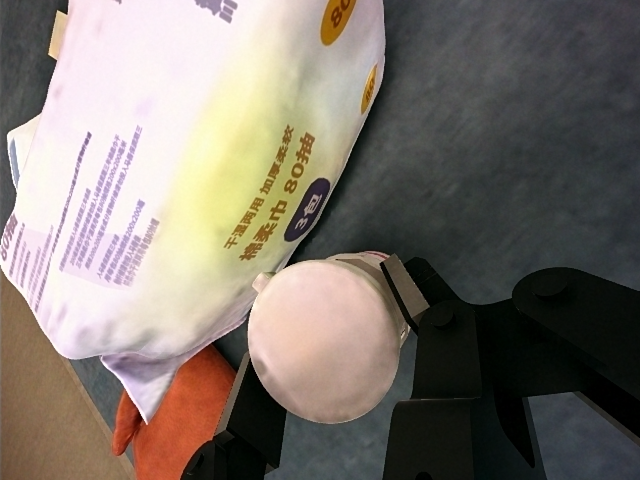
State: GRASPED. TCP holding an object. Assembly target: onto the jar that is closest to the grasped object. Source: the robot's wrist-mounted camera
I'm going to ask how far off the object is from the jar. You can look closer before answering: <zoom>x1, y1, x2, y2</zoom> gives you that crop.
<zoom>260, 180, 490, 410</zoom>
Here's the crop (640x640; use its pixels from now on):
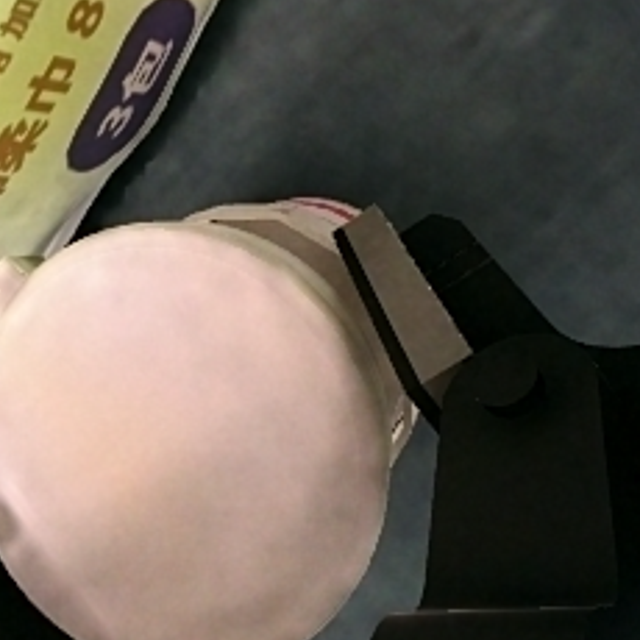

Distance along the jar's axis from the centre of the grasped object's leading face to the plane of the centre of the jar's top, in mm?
18 mm

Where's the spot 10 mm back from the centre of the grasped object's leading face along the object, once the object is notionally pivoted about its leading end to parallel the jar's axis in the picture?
(157, 445)

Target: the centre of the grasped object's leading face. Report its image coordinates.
(188, 417)

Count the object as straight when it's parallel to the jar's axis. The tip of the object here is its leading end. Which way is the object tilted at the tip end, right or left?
Left

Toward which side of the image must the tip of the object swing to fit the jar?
Right

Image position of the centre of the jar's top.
(243, 370)

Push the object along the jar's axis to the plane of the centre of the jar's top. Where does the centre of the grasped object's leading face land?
(233, 377)

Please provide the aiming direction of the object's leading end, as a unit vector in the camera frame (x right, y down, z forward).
[0.31, 0.06, 0.95]

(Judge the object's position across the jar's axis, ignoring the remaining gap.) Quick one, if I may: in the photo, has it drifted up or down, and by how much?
Down, 1 mm

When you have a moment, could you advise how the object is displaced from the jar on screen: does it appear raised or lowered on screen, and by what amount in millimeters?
Lowered, 1 mm

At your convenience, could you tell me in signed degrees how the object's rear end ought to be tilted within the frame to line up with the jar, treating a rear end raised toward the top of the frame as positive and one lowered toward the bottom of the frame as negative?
-6°

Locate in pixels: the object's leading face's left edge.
(14, 394)
